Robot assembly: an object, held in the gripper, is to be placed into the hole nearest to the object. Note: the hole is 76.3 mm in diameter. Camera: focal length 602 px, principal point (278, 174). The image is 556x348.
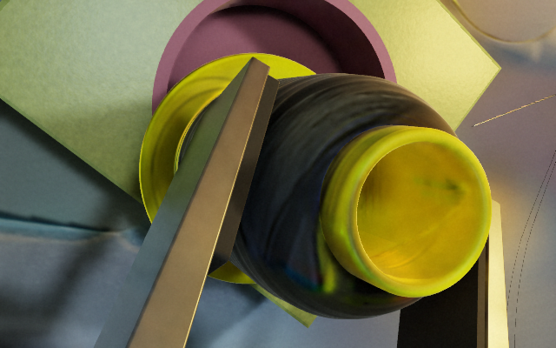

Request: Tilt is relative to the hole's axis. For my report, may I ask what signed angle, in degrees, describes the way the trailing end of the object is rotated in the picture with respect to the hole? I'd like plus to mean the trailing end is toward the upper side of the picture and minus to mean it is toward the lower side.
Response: +2°
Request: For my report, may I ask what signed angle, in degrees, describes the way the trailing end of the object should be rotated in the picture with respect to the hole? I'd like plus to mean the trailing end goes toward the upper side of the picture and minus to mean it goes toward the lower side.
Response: -2°
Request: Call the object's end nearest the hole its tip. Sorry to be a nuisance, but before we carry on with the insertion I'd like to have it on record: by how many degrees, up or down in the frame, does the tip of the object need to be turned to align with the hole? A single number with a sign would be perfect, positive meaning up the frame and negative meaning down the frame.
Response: +2°
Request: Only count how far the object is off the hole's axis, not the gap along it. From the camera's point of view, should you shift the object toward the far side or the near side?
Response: The far side
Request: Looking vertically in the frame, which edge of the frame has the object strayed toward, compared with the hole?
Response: The bottom edge
